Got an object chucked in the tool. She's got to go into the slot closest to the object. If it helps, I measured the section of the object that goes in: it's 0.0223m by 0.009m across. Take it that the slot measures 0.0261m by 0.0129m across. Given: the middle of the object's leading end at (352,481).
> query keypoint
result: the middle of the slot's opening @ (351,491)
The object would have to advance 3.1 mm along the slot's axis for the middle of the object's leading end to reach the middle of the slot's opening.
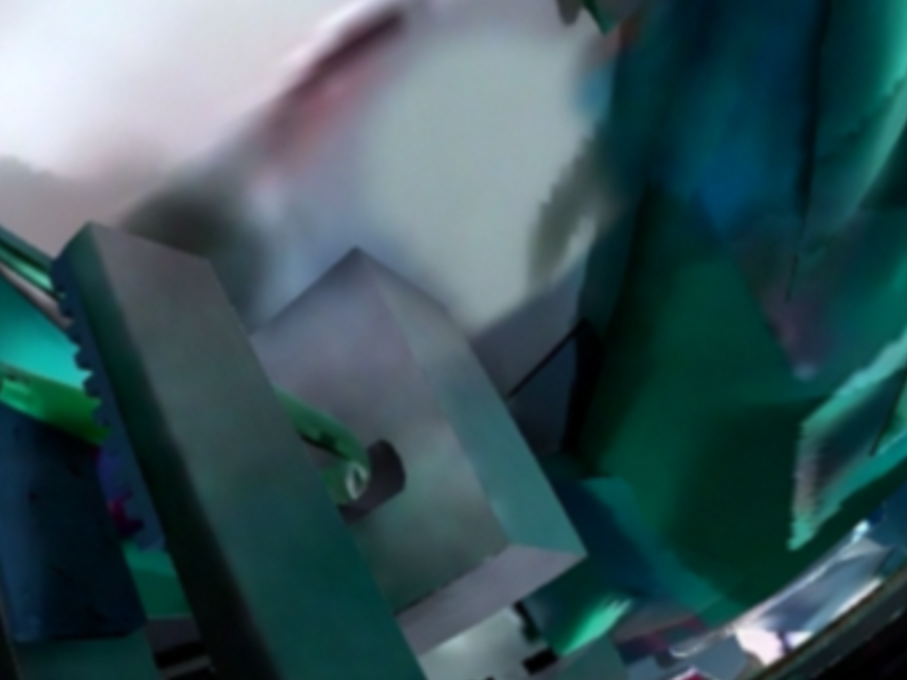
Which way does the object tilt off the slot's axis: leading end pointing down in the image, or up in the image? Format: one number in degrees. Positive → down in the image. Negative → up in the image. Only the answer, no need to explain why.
4

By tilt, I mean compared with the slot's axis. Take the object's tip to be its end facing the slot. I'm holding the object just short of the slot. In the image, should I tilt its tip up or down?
Up

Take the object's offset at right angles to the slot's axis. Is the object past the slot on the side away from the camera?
No

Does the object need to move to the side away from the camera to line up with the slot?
Yes

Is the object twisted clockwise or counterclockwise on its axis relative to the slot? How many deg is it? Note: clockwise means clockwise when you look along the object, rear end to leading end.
0 degrees

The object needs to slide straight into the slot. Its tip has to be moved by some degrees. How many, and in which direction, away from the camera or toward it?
3 degrees, away from the camera.

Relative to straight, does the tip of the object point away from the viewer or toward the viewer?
toward

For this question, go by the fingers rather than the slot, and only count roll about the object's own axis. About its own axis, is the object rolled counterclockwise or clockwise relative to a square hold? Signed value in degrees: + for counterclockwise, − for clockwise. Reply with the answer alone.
1

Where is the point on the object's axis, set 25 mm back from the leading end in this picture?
(272,447)

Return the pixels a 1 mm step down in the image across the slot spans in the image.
4.8

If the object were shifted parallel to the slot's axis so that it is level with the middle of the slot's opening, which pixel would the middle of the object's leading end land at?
(361,483)

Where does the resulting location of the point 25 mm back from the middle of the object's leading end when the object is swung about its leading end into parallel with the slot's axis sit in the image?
(274,457)
